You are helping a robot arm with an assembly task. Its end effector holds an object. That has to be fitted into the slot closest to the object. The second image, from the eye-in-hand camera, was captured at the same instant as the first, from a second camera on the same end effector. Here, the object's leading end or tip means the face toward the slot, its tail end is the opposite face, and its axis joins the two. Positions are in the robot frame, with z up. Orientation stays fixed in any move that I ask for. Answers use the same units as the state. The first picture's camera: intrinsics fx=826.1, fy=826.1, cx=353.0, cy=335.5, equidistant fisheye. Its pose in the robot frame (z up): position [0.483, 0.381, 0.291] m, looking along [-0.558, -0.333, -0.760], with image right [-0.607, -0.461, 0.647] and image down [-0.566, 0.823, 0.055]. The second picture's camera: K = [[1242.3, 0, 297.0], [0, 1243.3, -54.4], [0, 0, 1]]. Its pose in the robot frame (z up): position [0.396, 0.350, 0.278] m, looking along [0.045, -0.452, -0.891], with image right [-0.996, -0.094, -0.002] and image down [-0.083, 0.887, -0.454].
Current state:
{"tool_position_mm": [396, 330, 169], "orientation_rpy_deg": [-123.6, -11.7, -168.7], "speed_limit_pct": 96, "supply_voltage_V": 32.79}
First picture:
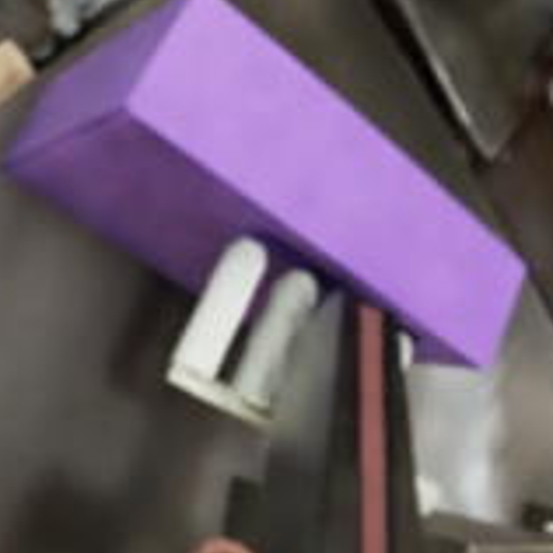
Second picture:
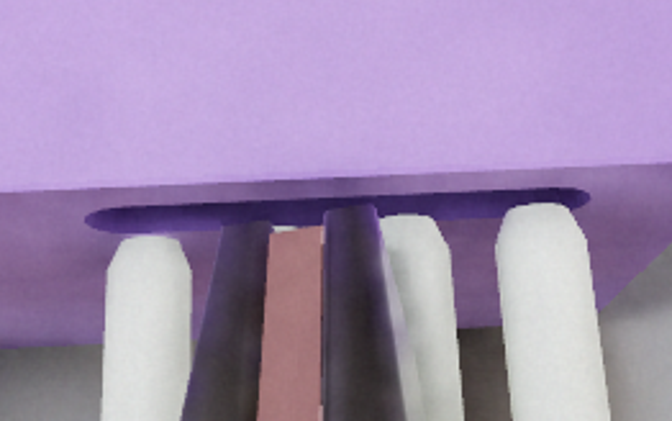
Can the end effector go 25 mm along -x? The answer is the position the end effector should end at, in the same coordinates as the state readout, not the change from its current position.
[371, 330, 169]
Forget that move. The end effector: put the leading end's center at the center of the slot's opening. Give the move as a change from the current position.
[0, -1, 4]
